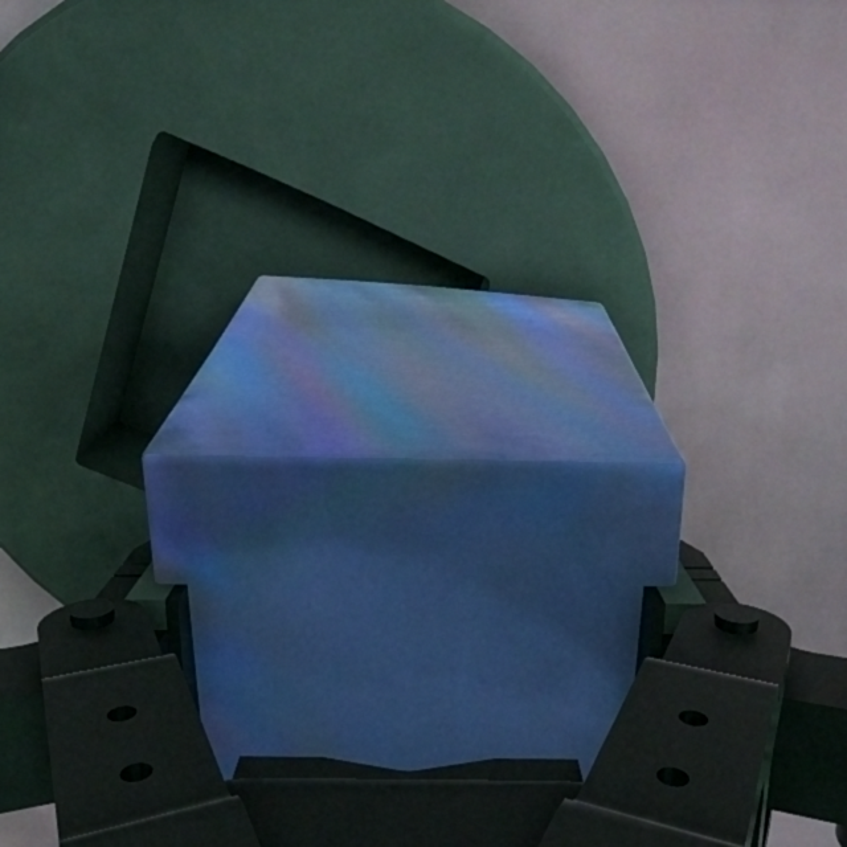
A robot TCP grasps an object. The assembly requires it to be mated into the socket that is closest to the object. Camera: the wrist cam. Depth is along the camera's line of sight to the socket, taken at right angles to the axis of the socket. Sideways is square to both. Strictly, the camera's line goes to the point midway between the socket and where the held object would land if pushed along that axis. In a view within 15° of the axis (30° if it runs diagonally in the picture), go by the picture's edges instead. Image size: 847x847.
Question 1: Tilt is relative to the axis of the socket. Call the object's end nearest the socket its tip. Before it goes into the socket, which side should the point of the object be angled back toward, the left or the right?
It should be angled back toward the right.

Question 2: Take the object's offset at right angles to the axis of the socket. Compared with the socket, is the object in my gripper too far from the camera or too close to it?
It's too far from the camera.

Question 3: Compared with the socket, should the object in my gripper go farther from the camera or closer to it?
It should go closer to the camera.

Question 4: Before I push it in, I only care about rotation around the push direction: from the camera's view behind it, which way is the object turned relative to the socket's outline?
Counterclockwise

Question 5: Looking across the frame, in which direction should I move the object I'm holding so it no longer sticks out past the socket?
To the left.
